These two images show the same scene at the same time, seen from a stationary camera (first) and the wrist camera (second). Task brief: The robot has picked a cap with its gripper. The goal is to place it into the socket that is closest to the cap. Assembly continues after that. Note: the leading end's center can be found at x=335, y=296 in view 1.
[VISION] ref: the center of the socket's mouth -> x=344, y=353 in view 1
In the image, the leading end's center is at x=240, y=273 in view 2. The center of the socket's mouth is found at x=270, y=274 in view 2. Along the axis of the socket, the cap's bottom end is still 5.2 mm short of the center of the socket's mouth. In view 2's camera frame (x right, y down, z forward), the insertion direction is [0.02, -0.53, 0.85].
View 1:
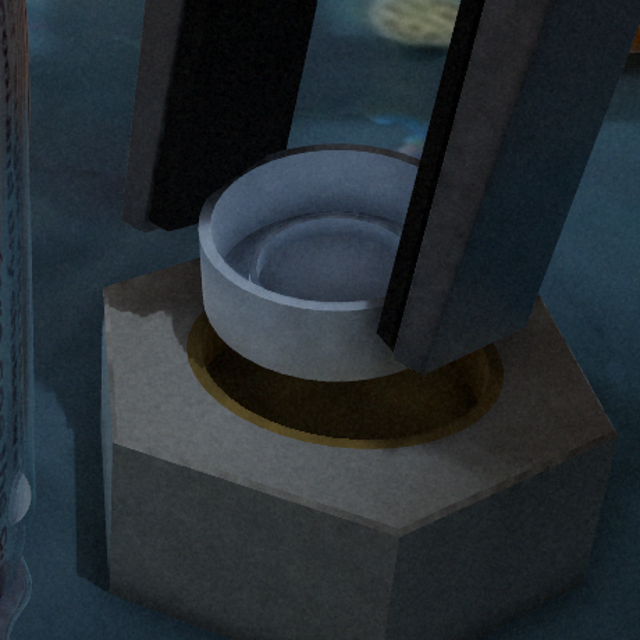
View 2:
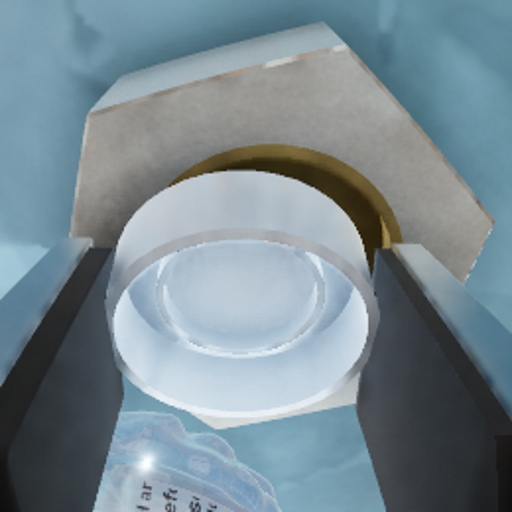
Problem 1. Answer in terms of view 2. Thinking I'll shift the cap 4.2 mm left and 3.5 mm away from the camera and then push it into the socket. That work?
Not yet. That move goes the wrong way. Swing the cap's back end 11° towards the camera, pivoting on its leading end. Move the cap 4.2 mm right and 3.5 mm away from the camera. Then slide it straight in.
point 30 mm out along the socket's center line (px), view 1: x=369, y=139
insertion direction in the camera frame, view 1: [-0.04, 0.86, 0.51]
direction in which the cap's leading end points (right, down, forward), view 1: [0.07, 0.77, 0.63]
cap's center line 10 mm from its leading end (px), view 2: x=240, y=326
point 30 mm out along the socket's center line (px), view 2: x=278, y=422
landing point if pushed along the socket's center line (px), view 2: x=240, y=254
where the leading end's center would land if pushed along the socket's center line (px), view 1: x=331, y=330
